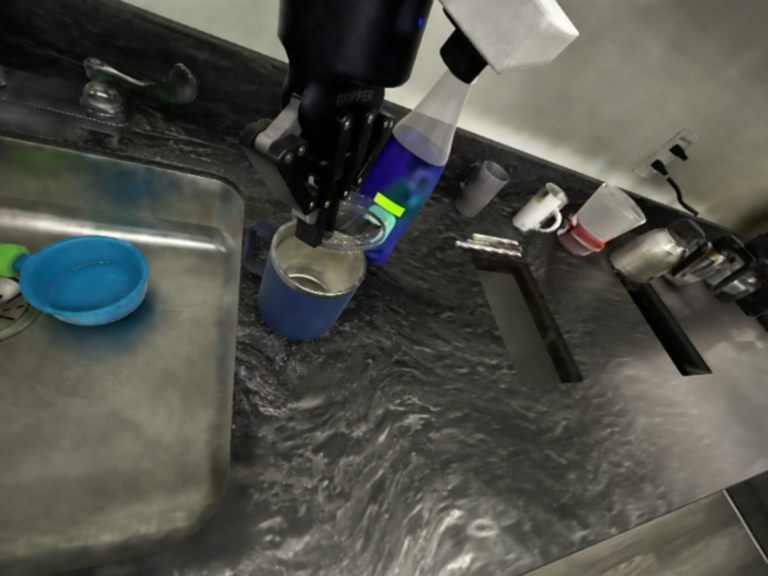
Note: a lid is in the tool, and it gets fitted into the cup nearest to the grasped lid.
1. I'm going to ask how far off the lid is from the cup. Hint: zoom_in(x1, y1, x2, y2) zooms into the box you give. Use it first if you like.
zoom_in(230, 110, 460, 340)
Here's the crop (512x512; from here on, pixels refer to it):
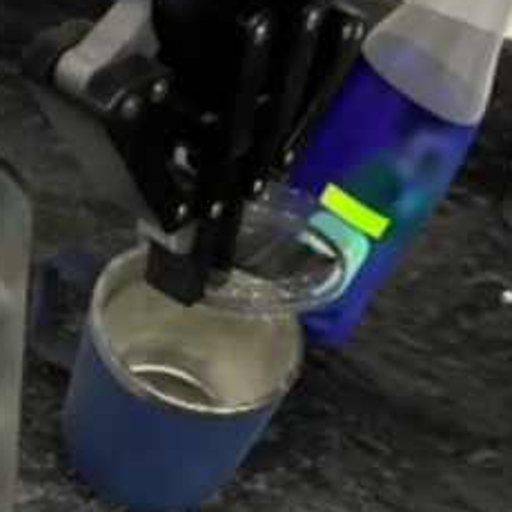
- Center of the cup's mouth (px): (205, 319)
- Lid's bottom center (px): (248, 265)
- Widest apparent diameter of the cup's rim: 206 px
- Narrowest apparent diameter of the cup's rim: 150 px
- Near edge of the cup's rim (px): (169, 394)
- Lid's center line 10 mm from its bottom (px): (250, 243)
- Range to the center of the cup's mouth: 31.2 cm
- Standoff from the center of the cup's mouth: 18.0 mm
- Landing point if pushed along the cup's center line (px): (235, 292)
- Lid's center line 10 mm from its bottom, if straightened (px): (256, 248)
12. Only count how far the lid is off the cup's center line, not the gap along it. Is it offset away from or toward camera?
Away
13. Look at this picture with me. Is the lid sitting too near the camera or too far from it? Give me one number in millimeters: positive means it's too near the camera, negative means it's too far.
-22.1 mm
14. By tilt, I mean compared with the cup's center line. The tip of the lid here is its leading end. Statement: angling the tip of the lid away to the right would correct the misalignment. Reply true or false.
false
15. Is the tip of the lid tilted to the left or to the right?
The tip is tilted to the right.
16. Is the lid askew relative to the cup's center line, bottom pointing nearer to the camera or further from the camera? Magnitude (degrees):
11.1° nearer
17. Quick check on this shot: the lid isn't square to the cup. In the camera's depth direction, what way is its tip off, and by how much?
Toward the camera, 11.1°
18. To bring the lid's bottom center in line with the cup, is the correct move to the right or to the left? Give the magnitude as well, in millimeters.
6.7 mm left
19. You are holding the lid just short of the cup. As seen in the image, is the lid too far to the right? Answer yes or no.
Yes
